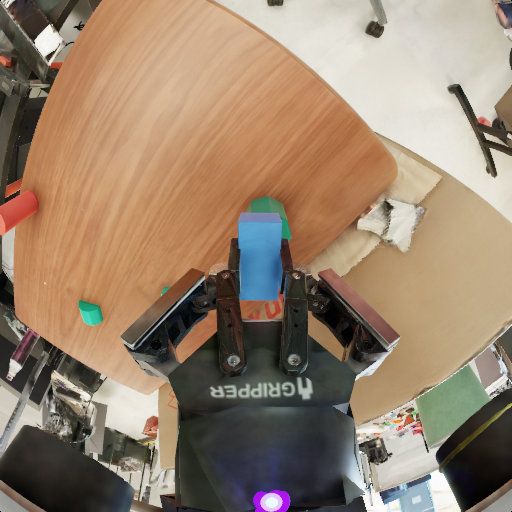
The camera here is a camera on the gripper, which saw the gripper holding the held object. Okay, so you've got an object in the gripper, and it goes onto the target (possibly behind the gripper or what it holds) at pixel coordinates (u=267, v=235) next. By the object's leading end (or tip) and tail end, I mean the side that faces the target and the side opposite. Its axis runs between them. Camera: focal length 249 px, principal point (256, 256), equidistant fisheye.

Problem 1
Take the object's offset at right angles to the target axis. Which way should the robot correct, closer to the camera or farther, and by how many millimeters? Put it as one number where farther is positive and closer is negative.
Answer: -8 mm
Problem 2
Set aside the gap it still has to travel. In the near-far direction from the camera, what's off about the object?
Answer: It's too far from the camera.
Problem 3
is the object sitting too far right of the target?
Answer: no
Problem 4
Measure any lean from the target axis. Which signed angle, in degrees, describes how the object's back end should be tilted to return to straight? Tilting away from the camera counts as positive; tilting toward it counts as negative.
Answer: +10°
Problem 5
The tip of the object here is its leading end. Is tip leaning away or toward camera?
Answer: away
